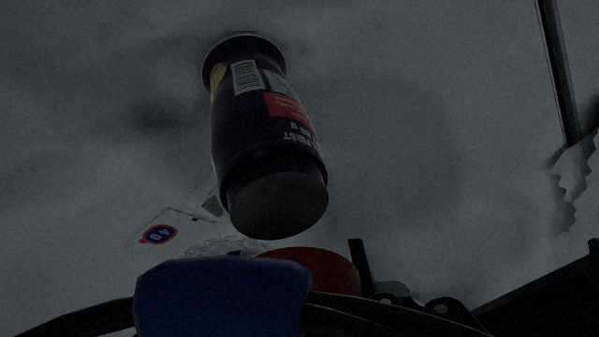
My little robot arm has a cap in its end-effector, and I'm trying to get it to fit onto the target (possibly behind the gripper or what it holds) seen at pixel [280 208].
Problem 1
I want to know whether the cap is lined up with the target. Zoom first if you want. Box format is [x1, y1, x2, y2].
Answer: [150, 97, 390, 337]
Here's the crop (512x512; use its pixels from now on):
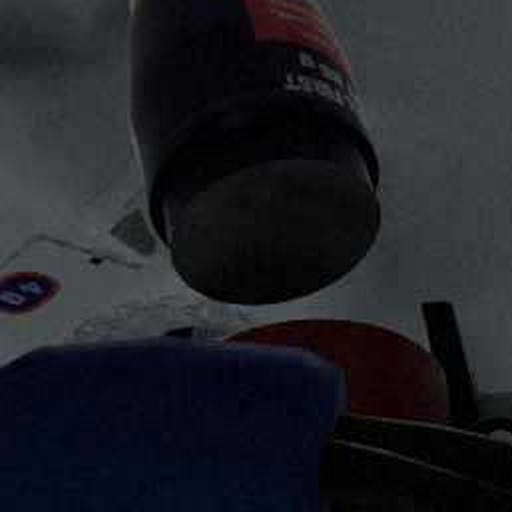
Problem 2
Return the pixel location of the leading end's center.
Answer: (310, 401)
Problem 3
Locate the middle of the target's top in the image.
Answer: (277, 237)
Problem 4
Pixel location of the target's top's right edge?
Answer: (381, 210)
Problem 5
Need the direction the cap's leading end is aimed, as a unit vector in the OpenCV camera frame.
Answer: [-0.06, -0.69, 0.72]
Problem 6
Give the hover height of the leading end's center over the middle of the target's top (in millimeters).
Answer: 29
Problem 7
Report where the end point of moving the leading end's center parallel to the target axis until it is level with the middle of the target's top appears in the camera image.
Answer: (279, 278)
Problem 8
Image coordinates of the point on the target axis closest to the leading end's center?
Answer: (309, 361)
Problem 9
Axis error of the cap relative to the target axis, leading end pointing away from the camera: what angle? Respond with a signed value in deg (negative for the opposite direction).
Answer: 2
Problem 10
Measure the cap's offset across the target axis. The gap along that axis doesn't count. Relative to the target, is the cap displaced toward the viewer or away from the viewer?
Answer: Away from the viewer
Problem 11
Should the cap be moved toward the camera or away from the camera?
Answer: toward the camera
